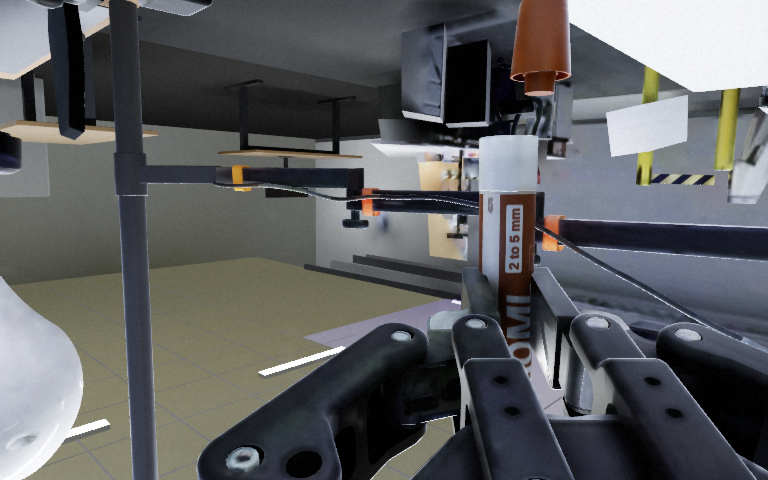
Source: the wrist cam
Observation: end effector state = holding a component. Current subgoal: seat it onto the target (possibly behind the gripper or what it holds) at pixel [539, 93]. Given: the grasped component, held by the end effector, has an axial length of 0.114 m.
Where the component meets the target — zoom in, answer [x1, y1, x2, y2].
[410, 70, 600, 260]
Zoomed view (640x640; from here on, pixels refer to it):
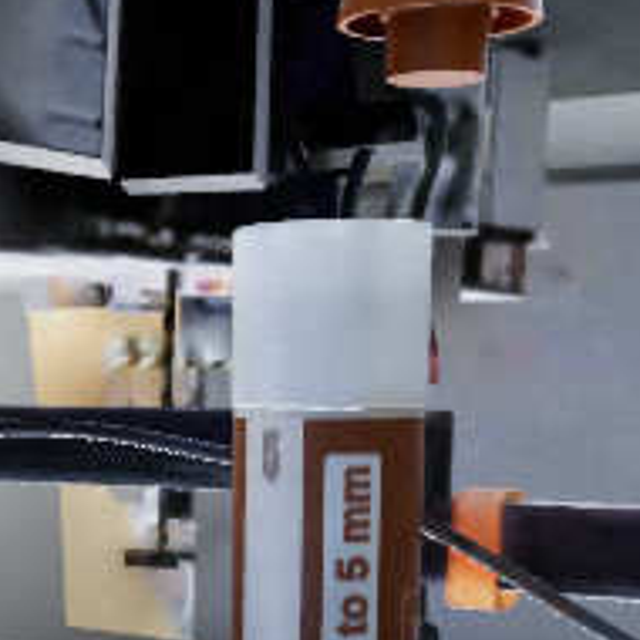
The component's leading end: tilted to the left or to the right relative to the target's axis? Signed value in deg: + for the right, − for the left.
-1
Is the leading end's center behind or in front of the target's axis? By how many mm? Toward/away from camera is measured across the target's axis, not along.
9.5 mm in front
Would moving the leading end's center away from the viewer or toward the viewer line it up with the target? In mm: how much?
9.5 mm away
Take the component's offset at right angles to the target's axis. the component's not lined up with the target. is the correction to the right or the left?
to the right
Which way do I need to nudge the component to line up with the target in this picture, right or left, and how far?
Right, 8.9 mm
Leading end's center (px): (331, 226)
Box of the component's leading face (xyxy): [233, 218, 431, 234]
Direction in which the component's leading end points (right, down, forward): [-0.01, -0.99, -0.12]
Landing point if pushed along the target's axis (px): (338, 65)
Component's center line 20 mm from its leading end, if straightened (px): (323, 443)
